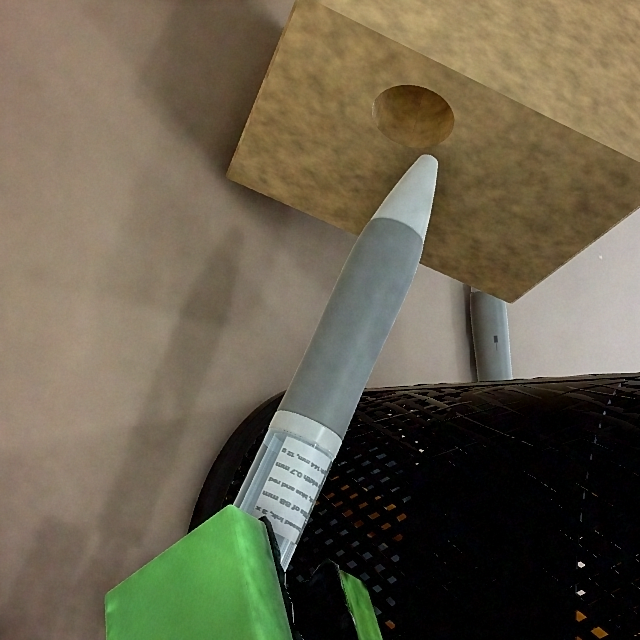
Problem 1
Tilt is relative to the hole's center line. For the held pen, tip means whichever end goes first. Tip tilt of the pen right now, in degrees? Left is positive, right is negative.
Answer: -8°

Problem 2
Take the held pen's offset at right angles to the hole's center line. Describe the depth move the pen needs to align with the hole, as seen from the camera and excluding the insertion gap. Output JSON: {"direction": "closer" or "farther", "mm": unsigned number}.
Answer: {"direction": "closer", "mm": 3.4}

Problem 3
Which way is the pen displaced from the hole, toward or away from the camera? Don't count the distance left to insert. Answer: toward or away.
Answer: away

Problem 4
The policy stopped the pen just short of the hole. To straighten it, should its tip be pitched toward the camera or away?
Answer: Its tip should be pitched away from the camera.

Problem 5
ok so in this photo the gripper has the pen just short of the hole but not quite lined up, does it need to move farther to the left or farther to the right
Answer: farther to the left

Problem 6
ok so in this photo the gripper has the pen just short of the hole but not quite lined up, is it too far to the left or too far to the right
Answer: too far to the right
